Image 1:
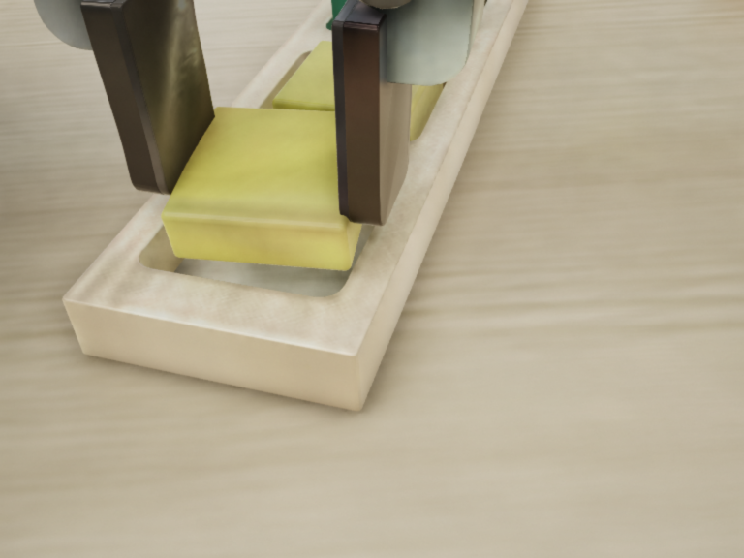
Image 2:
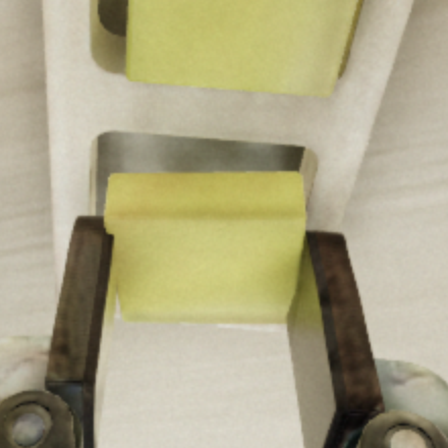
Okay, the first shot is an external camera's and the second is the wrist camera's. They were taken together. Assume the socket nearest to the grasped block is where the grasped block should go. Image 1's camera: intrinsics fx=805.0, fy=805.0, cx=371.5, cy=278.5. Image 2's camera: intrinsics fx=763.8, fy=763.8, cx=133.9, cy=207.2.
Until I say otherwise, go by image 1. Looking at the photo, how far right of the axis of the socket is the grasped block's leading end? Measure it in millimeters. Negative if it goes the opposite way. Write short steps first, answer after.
Leading end at (282, 205), socket at (273, 216)
Gap along the axis ≈ 2.4 mm
Pushed straight in, it lands at (284, 215)
Its miss has a component of 10.8 px right
Scale that way ≈ 5.25 px/mm
Offset = 10.8 / 5.25 = 2.1 mm
Answer: 2.1
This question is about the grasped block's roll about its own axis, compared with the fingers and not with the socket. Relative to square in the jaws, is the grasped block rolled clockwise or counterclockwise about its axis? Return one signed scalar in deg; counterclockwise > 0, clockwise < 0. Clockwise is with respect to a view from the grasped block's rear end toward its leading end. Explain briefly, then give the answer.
Across its leading end, its midline runs from (201, 200) to (367, 211)
Square in the fingers, that would run from (204, 194) to (365, 217)
So it's rolled about 6° counterclockwise
Answer: 6
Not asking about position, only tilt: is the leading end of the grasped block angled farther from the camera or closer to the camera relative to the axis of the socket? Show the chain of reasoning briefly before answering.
Leading end at (282, 205)
10 mm back along its center line: (274, 164)
If it were straight, that would be at (276, 160)
The difference has a component of 3.2 px closer to the camera
At about 2.97 px/mm, that's 3.2 / 2.97 = 1.1 mm
Its rear end leans asin(1.1 / 10) = 6° that way, so its leading end points farther from the camera
Answer: farther
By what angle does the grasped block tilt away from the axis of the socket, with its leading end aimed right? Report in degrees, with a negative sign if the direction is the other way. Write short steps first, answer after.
Leading end at (282, 205)
10 mm back along its center line: (274, 164)
If it were straight, that would be at (276, 160)
The difference has a component of 2.4 px left
At about 5.56 px/mm, that's 2.4 / 5.56 = 0.4 mm
Its rear end leans asin(0.4 / 10) = 2° that way, so its leading end points right
Answer: 2
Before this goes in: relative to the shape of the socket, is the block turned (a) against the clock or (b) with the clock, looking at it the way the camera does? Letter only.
a
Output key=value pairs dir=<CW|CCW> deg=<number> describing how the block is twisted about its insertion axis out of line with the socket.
dir=CCW deg=7
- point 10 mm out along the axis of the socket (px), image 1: (266, 172)
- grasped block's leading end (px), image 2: (205, 228)
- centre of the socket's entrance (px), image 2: (194, 221)
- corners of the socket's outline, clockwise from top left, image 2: (89, 129), (323, 148), (282, 298), (89, 281)
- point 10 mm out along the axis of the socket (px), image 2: (193, 260)
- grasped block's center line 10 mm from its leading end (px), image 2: (205, 273)
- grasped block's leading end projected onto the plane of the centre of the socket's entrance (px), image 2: (205, 219)
